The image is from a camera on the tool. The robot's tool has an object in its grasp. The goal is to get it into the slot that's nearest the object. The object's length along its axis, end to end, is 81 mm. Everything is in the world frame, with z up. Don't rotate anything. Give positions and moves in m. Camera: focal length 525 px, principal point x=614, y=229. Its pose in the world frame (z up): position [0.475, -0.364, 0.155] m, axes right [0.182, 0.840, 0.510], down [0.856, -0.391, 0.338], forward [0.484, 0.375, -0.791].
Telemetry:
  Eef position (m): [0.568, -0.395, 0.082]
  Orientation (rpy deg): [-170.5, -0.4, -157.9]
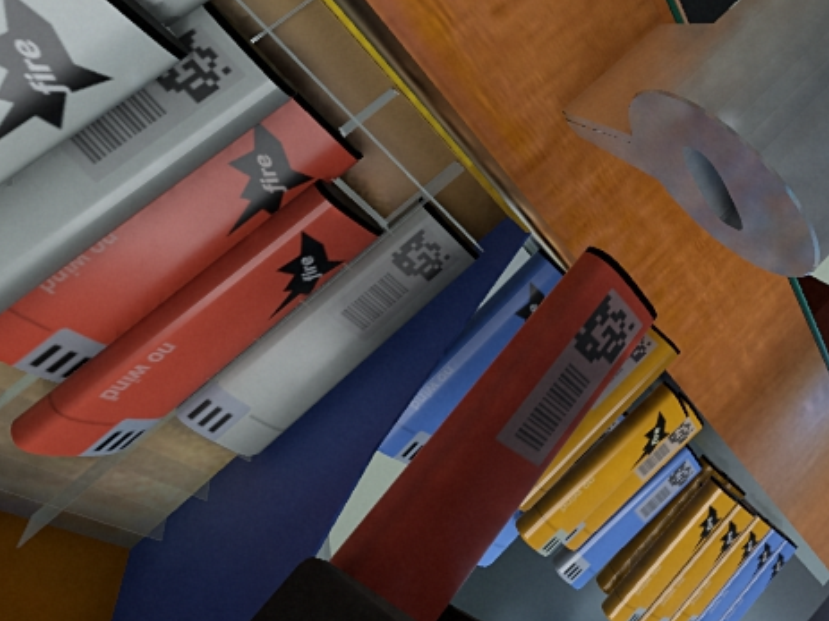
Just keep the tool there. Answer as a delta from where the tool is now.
[0.000, 0.000, 0.000]
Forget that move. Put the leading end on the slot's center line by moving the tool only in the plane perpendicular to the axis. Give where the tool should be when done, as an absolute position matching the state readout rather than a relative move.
[0.568, -0.395, 0.081]
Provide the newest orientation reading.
[-170.5, -0.4, -157.9]
